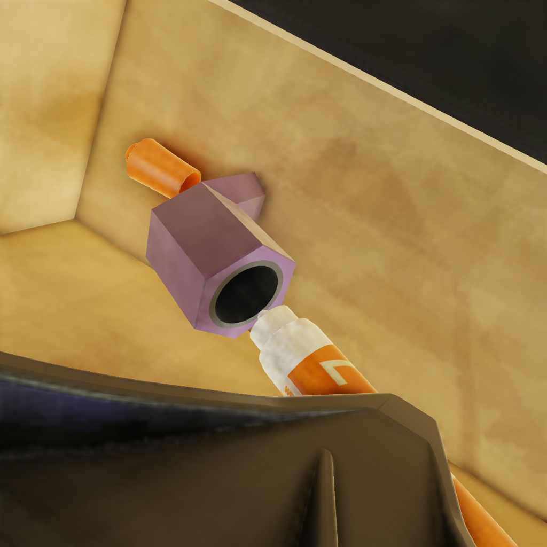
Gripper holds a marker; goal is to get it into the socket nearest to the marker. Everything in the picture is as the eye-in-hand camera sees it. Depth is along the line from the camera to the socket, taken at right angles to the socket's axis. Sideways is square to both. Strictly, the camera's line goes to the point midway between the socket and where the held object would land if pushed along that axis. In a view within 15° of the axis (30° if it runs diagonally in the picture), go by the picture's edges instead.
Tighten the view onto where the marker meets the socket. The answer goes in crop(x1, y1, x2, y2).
crop(110, 200, 370, 460)
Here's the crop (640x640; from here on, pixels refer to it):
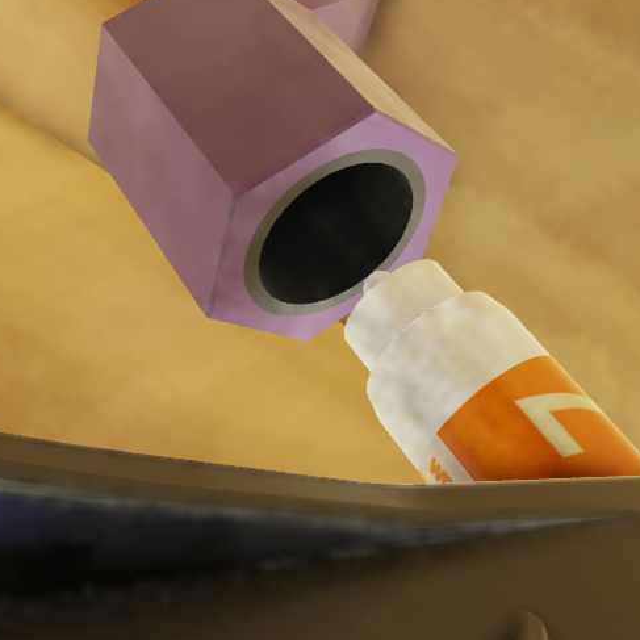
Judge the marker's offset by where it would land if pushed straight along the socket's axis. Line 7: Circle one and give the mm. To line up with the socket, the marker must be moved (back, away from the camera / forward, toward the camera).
Back, away from the camera, 4.7 mm
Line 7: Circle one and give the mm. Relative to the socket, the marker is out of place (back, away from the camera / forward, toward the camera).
Forward, toward the camera, 4.7 mm
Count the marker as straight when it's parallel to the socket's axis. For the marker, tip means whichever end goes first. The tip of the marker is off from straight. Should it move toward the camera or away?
away
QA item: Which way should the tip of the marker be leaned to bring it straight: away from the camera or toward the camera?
The tip should be leaned 7° away from the camera.
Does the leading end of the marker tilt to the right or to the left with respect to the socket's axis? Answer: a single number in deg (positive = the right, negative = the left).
0
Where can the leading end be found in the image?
(370, 276)
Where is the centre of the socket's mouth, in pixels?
(338, 235)
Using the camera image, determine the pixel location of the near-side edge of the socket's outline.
(302, 192)
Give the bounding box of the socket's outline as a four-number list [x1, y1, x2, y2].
[259, 162, 413, 304]
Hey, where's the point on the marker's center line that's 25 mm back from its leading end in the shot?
(523, 457)
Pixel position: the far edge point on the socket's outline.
(370, 273)
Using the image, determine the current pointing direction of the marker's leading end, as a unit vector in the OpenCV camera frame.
[-0.59, -0.65, 0.48]
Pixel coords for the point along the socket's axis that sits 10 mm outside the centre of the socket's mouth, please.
(385, 291)
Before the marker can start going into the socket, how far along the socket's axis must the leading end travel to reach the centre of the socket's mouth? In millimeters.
10.2 mm
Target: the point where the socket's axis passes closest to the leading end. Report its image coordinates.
(387, 293)
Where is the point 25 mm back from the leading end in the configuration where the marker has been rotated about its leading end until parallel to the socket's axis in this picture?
(516, 449)
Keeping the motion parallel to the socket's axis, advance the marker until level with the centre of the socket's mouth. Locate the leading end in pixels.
(321, 217)
